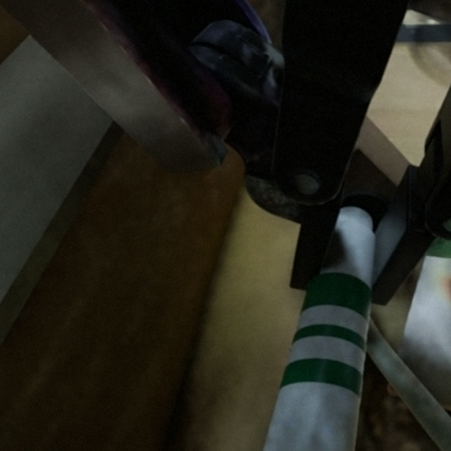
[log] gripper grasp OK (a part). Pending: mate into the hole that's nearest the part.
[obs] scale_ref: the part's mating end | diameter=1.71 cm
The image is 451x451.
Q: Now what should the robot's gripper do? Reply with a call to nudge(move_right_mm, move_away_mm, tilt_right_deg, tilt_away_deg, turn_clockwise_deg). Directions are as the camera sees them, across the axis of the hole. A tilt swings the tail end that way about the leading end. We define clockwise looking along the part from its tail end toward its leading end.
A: nudge(3.3, -1.2, 1, 0, 0)
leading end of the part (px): (352, 222)
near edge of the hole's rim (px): (367, 194)
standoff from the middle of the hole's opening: 2 mm
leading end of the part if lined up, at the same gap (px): (363, 220)
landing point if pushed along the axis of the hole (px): (353, 218)
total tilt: 1 degree
